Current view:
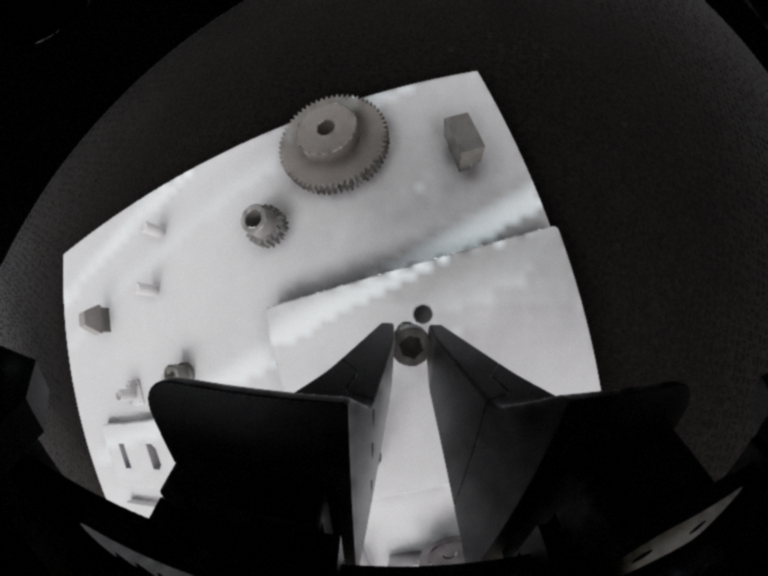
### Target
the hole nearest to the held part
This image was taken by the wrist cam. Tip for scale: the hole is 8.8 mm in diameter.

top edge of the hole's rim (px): (422, 303)
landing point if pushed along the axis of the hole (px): (408, 330)
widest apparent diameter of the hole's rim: 20 px
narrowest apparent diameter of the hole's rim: 20 px
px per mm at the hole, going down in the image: 2.2
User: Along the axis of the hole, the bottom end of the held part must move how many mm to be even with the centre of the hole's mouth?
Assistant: Unclear when looking along the axis: about 8 to 24 mm. A side view would help.
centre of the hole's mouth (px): (422, 313)
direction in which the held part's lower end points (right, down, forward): [0.01, -0.04, 1.00]
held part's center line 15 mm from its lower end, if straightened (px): (403, 332)
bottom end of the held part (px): (406, 331)
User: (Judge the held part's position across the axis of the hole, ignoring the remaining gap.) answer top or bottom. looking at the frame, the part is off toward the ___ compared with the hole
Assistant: bottom
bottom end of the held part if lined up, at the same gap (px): (421, 311)
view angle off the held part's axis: 11°
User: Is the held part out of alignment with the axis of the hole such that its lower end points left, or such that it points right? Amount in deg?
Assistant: 7° left
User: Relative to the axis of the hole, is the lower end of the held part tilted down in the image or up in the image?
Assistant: up
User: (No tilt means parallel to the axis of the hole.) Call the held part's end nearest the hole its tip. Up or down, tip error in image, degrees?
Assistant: Up 9°
